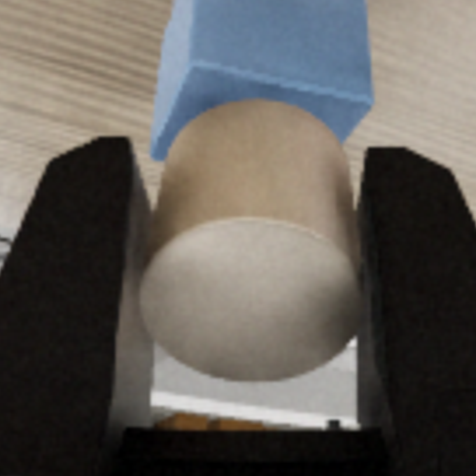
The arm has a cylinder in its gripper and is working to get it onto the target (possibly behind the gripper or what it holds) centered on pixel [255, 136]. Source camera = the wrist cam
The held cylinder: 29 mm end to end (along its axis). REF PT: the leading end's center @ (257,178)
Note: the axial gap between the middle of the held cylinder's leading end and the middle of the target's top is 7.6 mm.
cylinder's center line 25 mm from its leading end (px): (252,287)
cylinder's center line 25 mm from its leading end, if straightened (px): (255,333)
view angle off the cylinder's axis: 34°
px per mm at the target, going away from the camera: 3.3
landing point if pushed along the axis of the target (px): (257,137)
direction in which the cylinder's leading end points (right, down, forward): [0.03, -0.49, 0.87]
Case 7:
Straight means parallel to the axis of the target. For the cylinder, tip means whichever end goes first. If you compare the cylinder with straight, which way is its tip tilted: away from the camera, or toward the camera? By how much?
Away from the camera, 26 degrees
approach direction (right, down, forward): [0.01, -0.82, 0.57]
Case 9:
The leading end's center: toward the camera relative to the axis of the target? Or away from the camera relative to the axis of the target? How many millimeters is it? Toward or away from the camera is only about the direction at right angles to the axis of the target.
away, 0.1 mm
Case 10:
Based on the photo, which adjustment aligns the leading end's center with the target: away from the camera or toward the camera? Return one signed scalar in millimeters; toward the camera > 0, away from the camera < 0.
0.1
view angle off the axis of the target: 58°
